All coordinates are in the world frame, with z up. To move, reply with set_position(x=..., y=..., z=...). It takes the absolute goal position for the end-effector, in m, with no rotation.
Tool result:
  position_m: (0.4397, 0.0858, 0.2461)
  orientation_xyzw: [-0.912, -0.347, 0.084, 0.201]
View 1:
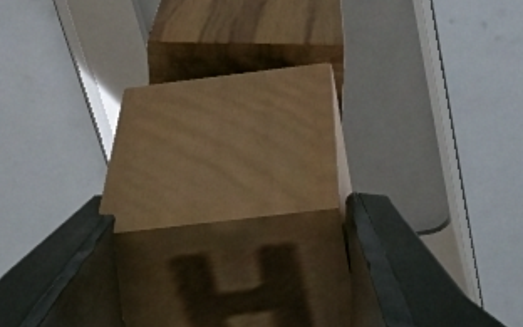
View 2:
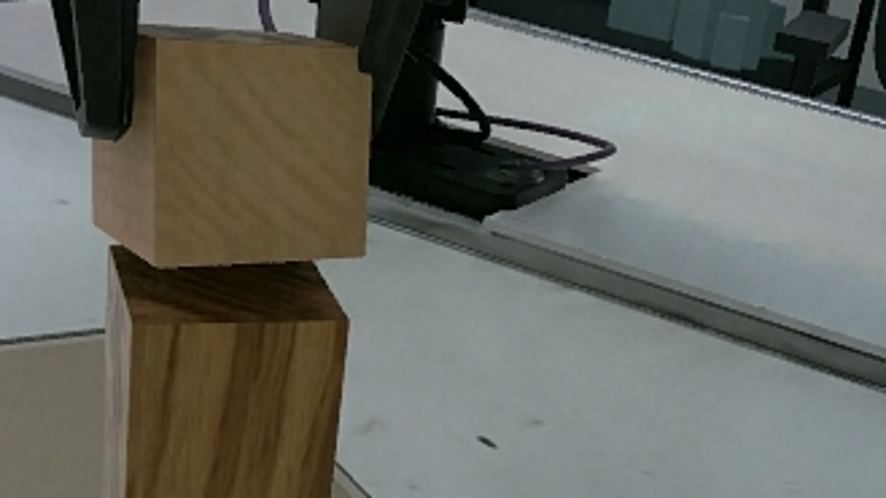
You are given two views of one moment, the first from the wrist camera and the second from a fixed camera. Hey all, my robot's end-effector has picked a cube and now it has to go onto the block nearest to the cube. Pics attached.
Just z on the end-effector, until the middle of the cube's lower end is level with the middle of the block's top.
set_position(x=0.4397, y=0.0858, z=0.2404)

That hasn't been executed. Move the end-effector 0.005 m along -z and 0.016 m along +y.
set_position(x=0.4397, y=0.1018, z=0.2411)
